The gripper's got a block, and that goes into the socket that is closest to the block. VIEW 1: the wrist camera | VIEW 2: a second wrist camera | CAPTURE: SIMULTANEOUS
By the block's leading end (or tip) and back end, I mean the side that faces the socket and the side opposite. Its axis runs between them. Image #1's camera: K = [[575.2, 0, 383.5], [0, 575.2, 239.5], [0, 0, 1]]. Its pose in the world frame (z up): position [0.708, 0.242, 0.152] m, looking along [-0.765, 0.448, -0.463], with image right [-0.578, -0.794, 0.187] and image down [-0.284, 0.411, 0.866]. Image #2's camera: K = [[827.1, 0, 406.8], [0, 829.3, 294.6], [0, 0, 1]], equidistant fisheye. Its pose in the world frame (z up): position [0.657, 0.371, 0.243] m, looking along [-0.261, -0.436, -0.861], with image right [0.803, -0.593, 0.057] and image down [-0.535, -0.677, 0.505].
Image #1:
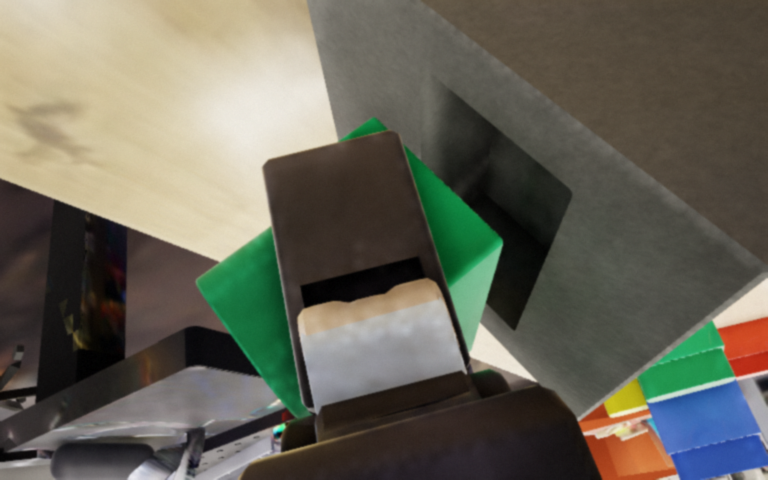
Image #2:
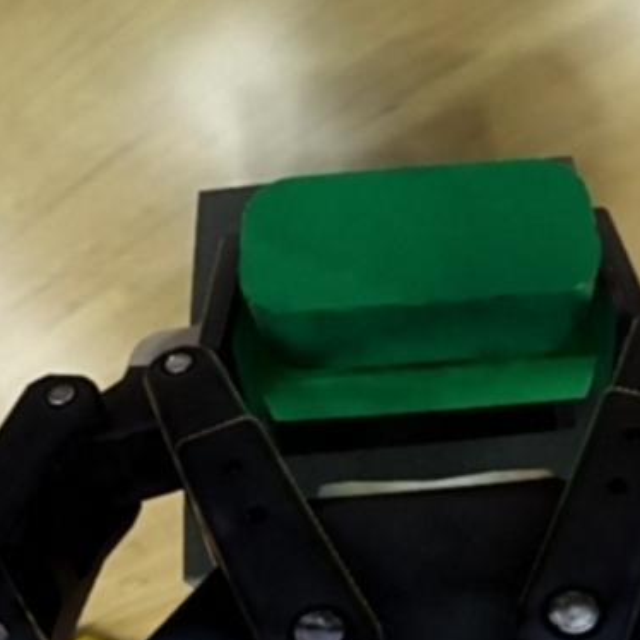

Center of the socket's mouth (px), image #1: (475,222)
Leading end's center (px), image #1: (431,254)
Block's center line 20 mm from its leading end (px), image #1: (355,315)
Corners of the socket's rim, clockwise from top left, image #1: (419,63), (574,192), (514,331), (422,238)
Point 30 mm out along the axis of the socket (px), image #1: (368,307)
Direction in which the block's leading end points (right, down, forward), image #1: [0.77, -0.59, 0.23]
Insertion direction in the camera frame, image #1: [0.77, -0.59, 0.25]
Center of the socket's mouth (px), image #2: (412,368)
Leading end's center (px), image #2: (425,341)
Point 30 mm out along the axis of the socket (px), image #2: (407,298)
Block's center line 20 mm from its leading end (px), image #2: (421,290)
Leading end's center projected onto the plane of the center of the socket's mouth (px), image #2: (426,369)
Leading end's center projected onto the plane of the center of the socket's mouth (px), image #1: (478,217)
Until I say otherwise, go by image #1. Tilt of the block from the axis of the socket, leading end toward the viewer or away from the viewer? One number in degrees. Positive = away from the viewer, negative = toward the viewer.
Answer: -1
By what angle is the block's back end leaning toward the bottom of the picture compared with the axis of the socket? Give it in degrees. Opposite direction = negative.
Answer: 0
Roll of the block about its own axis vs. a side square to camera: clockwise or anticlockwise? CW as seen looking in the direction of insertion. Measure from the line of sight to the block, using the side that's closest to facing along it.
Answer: Anticlockwise
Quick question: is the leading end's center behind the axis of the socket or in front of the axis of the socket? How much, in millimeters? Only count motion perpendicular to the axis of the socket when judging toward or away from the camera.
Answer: 3 mm in front
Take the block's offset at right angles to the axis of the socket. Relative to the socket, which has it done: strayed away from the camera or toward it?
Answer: toward
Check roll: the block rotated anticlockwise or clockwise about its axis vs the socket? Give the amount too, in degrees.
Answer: 1° clockwise
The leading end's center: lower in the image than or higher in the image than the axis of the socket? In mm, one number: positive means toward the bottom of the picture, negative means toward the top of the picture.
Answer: 0
